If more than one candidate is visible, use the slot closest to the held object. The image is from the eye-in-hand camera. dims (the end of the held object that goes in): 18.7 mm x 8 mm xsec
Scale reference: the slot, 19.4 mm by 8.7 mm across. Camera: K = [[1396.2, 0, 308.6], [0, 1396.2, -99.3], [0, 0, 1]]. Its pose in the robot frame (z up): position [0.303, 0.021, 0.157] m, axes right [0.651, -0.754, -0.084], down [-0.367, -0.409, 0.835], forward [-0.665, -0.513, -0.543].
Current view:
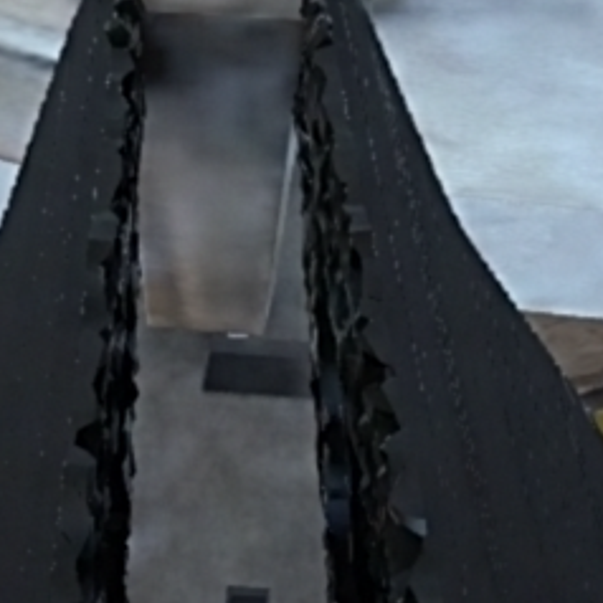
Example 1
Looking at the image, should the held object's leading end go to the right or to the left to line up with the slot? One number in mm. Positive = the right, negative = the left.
9
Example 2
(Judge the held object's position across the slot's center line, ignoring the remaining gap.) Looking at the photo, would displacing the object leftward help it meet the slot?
No
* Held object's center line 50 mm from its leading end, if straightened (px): (217, 188)
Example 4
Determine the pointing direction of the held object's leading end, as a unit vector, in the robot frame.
[-0.80, -0.60, -0.01]
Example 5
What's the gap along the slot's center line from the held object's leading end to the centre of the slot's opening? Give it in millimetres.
Can't tell exactly when looking along the axis: about 0 to 20 mm. A side view would help.
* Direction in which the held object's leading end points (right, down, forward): [-0.06, 0.53, 0.85]
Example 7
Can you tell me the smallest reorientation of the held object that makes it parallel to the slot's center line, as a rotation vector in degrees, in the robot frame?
[0, 1, -1]
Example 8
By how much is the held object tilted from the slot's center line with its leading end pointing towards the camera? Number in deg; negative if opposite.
-1
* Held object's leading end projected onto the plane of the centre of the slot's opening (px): (210, 315)
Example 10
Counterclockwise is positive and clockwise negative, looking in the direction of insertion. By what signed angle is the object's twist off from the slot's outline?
-3°
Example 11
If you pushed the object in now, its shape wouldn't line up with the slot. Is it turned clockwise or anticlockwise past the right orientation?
It's turned clockwise past it.
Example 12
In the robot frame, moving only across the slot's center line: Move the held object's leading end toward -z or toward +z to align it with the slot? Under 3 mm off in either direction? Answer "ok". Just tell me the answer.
+z
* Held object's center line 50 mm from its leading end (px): (212, 192)
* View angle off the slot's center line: 14 deg
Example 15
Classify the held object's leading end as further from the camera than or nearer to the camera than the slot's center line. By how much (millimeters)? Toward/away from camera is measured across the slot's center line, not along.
Further, 7 mm
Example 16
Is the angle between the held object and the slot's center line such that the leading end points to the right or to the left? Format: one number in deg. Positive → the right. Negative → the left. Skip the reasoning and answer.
1
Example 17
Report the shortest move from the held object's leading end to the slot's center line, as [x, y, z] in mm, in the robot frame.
[5.4, -7.3, 6.9]
